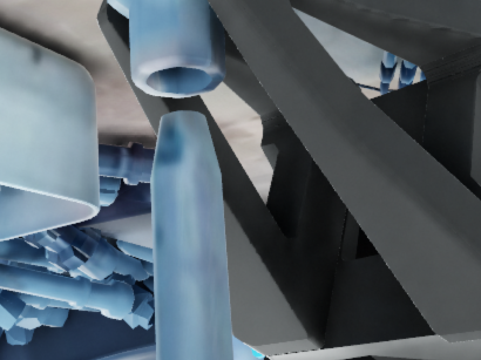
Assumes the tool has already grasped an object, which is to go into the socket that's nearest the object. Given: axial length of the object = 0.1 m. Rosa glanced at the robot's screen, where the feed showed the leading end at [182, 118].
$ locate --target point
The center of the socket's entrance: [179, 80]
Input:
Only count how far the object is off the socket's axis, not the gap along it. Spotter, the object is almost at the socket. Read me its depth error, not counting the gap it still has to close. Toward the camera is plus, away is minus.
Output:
+7 mm
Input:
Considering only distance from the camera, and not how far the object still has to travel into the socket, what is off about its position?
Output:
It is too close to the camera
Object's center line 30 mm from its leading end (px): [193, 320]
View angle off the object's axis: 69 degrees
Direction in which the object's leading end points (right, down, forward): [-0.06, -0.96, 0.28]
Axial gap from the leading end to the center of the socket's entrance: 9 mm
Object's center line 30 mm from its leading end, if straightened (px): [192, 320]
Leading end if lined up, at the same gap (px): [181, 134]
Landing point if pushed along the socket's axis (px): [180, 61]
